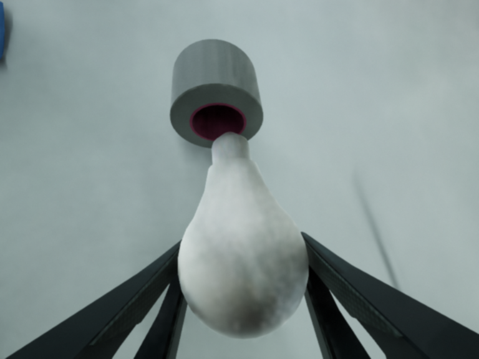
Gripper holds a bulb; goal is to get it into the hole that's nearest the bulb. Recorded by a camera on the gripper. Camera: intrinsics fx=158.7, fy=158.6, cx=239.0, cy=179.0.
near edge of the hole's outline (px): [216, 104]
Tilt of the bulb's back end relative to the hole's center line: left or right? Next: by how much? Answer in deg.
right, 1°
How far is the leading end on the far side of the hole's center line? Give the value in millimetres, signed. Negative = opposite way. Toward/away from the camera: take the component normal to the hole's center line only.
3.5
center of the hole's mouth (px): [218, 125]
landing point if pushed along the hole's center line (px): [228, 127]
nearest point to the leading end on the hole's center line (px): [219, 133]
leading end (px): [229, 136]
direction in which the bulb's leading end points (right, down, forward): [-0.12, -0.93, 0.34]
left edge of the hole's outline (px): [192, 126]
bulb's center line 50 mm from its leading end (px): [237, 206]
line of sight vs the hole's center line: 50°
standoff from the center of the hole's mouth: 7.1 mm
